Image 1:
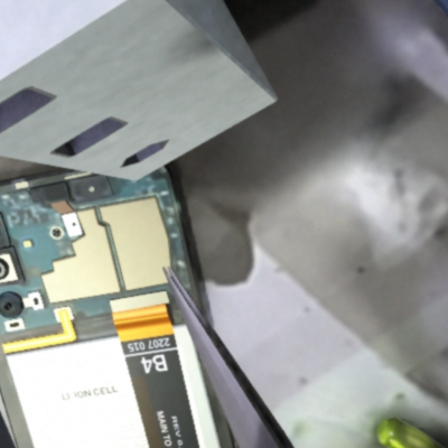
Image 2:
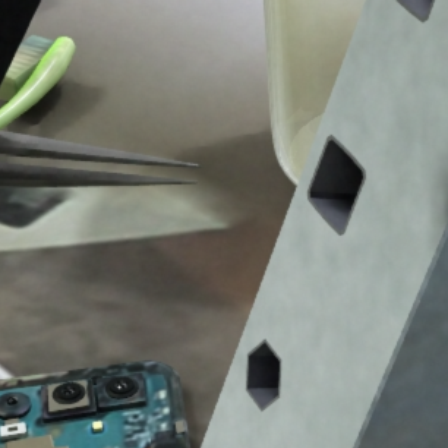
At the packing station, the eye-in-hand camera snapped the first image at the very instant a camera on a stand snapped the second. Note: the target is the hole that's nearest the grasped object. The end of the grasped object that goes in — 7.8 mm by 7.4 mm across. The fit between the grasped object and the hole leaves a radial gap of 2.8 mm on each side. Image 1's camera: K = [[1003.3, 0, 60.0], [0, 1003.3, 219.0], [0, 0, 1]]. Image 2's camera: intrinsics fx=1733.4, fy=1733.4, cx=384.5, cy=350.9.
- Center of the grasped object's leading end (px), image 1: (165, 266)
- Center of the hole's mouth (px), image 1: (89, 138)
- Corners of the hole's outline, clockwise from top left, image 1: (51, 151), (107, 118), (126, 124), (72, 156)
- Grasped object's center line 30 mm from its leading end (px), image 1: (241, 404)
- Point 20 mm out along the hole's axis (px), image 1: (134, 224)
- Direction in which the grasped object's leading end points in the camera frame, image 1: [-0.46, -0.86, 0.21]
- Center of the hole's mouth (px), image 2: (335, 185)
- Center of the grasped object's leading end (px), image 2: (198, 174)
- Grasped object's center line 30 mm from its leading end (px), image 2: (42, 162)
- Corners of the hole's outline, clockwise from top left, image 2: (330, 136), (365, 173), (341, 234), (307, 196)
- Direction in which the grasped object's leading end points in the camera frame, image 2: [0.77, 0.00, 0.63]
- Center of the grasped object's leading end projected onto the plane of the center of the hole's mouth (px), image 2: (343, 183)
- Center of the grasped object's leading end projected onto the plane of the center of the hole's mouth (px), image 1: (95, 132)
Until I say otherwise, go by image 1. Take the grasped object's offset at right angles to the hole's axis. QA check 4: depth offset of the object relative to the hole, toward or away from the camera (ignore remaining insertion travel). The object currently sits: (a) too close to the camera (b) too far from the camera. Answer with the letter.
a
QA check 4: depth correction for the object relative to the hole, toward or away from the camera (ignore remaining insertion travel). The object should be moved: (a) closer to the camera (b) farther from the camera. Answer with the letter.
b
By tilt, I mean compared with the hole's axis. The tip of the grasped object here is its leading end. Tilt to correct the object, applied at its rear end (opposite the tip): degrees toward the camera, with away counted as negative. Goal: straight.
-2°
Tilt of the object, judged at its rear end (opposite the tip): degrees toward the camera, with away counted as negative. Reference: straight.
2°
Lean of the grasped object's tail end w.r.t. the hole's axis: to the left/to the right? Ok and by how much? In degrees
Right, 1 degree
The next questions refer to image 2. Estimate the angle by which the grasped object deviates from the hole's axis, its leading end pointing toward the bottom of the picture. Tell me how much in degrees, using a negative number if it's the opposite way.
+1
